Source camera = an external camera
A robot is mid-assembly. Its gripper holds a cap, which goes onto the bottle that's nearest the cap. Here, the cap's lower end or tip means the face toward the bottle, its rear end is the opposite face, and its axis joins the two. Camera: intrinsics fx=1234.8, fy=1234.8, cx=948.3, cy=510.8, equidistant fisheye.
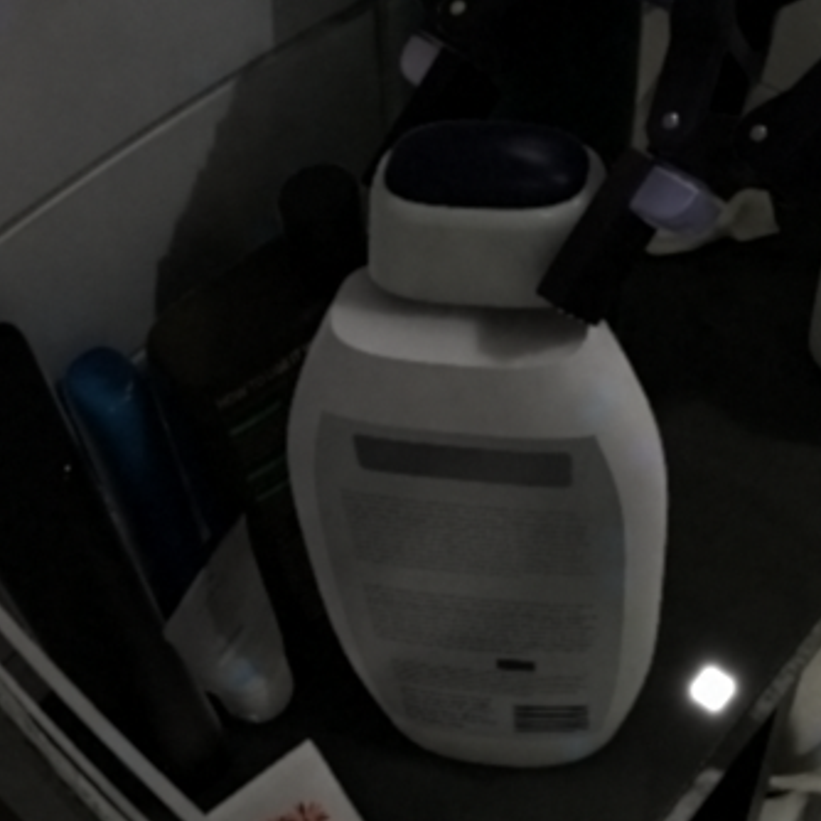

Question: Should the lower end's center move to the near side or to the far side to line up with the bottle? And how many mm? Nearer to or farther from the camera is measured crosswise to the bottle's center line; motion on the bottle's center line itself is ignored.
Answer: near side, 11.9 mm

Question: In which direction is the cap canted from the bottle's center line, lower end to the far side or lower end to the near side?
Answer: far side

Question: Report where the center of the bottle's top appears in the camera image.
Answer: (460, 310)

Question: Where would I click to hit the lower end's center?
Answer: (495, 252)

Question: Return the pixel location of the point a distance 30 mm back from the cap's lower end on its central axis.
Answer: (484, 155)

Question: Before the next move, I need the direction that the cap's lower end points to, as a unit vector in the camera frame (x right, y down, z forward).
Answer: [-0.19, 0.52, 0.83]

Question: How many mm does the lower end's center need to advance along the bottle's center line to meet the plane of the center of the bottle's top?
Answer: 5.9 mm

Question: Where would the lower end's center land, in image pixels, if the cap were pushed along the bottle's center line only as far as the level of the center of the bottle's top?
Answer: (496, 270)

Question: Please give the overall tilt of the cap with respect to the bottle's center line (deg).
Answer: 4.8°
